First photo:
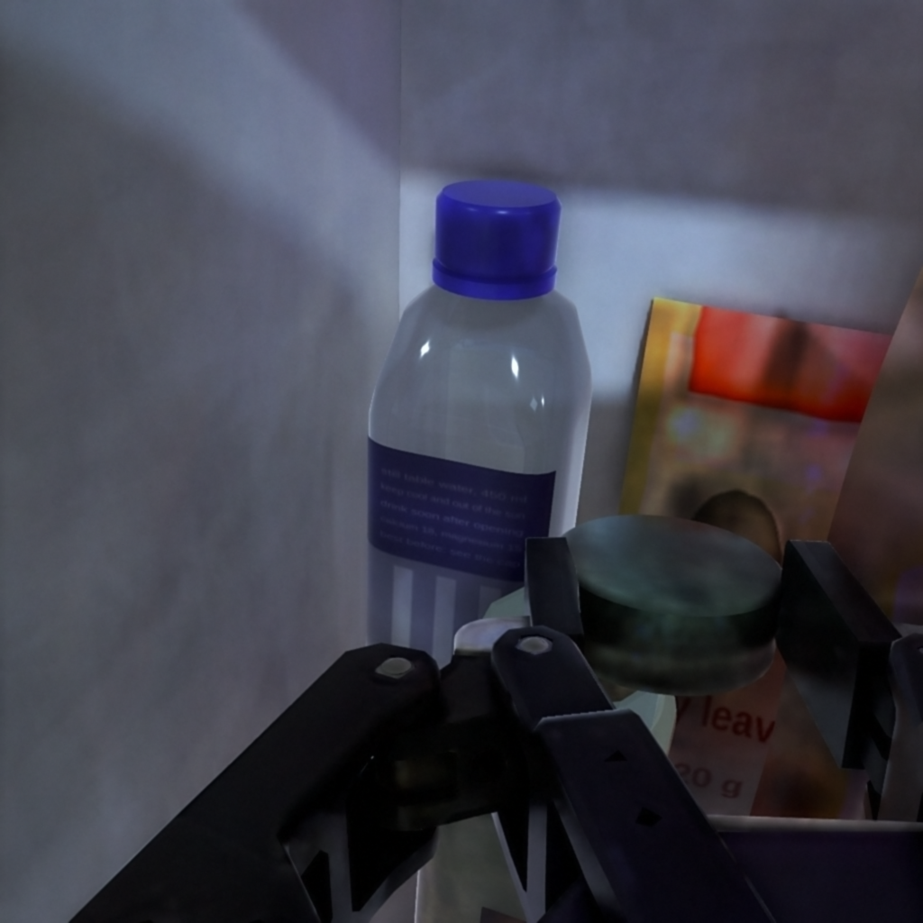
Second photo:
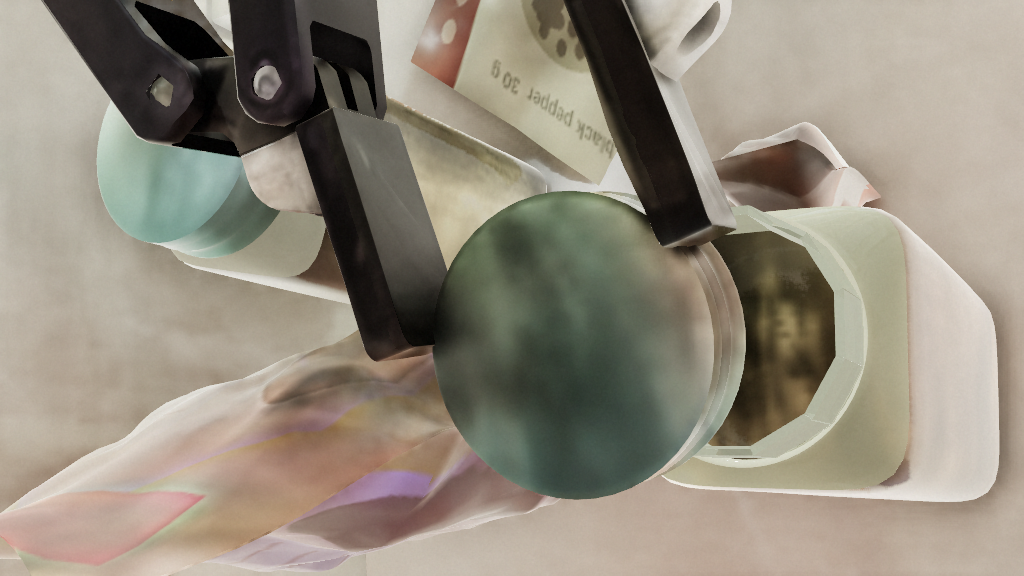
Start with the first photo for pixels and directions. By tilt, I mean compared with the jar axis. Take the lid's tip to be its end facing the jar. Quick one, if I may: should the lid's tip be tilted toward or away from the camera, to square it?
Away
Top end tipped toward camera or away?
away
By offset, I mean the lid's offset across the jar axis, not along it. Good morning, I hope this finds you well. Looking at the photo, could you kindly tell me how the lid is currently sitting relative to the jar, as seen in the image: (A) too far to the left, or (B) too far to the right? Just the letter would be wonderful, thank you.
B
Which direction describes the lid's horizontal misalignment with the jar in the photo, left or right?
Right
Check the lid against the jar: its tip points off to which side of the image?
Right
